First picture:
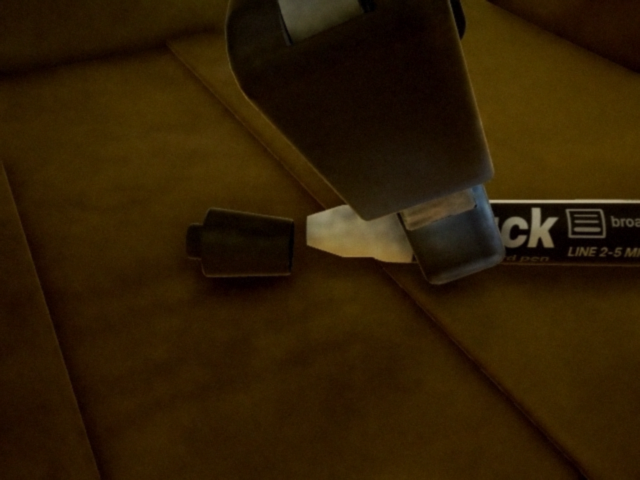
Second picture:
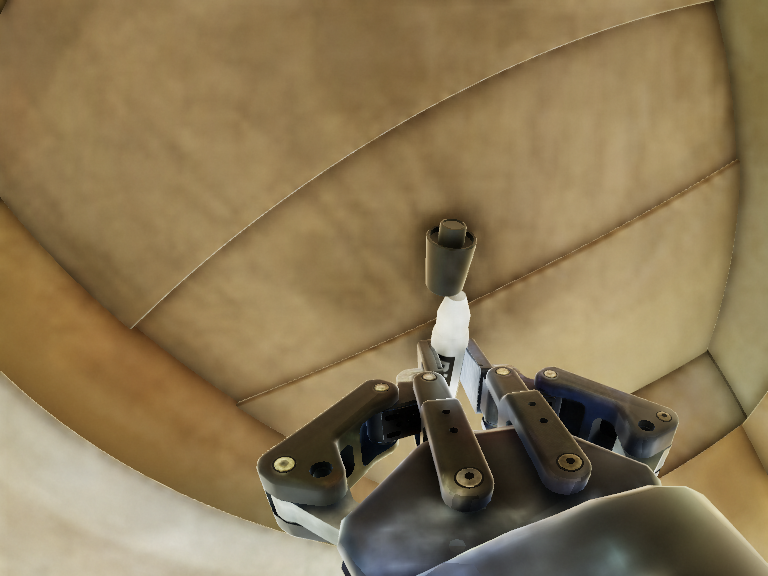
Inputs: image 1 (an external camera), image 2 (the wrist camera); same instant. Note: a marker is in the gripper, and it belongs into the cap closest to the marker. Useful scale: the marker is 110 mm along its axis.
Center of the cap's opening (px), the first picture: [290, 247]
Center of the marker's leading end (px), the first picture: [307, 230]
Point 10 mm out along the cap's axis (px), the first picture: [326, 249]
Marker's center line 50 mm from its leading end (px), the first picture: [488, 231]
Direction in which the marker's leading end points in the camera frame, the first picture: [-1.00, -0.01, 0.03]
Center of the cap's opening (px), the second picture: [444, 284]
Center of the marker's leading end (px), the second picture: [456, 295]
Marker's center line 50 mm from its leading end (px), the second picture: [444, 372]
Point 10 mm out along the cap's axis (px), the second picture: [441, 303]
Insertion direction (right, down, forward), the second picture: [0.02, -0.78, -0.63]
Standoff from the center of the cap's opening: 4 mm
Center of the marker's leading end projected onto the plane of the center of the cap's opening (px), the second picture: [458, 287]
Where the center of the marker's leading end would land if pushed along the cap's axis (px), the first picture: [292, 229]
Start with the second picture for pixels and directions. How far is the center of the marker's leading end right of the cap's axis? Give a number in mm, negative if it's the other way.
6
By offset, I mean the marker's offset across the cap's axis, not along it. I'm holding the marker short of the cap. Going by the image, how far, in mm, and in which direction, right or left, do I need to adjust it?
6 mm, left
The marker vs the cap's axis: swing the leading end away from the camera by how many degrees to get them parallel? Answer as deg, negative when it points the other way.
-1
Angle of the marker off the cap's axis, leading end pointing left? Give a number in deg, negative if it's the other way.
3
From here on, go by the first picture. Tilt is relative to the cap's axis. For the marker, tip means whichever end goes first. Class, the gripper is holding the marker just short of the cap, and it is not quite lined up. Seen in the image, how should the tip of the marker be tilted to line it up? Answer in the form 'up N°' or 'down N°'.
up 3°
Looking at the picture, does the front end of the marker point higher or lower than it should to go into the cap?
lower
